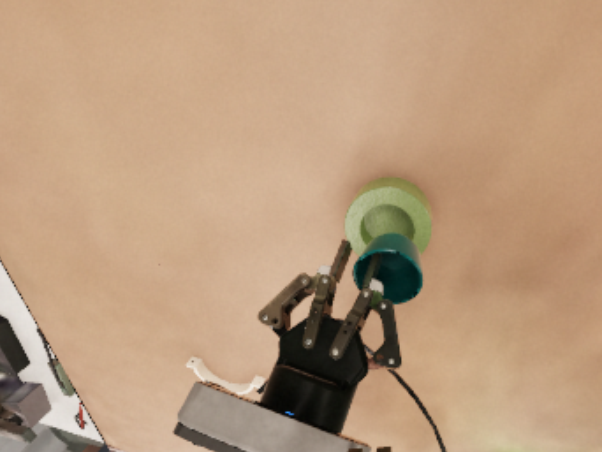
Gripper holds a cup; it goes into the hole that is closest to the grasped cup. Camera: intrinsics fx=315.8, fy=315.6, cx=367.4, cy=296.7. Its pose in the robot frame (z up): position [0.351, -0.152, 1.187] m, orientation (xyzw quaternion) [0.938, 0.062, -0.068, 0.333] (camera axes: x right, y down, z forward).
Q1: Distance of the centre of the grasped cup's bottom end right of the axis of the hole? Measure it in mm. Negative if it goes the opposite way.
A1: 12.4
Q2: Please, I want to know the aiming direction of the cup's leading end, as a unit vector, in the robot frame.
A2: [0.03, 0.08, -1.00]
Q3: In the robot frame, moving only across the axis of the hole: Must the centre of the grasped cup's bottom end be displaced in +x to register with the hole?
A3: No
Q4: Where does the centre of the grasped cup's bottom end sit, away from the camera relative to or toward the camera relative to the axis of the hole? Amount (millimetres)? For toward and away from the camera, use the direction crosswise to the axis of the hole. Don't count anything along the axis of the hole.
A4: 2.8 mm away
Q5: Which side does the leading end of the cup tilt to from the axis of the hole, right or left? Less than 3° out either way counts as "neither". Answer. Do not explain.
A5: neither
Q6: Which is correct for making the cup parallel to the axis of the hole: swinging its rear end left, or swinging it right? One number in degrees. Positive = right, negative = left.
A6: 1.2
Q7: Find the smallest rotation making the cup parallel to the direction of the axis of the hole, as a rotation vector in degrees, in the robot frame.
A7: [-4, 2, 0]
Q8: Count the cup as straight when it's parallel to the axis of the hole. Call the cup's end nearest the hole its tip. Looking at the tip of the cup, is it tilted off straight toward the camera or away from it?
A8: Toward
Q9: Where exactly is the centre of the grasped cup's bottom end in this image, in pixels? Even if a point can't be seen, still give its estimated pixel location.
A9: [394, 251]
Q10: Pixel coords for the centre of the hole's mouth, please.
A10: [386, 230]
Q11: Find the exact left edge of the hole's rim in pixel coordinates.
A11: [360, 224]
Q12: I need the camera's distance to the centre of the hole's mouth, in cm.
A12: 35.3 cm
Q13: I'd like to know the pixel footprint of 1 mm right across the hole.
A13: 0.9
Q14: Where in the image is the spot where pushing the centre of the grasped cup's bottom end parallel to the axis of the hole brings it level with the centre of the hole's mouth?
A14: [397, 235]
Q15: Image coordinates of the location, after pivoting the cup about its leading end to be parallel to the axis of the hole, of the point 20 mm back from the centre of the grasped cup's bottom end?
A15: [391, 261]
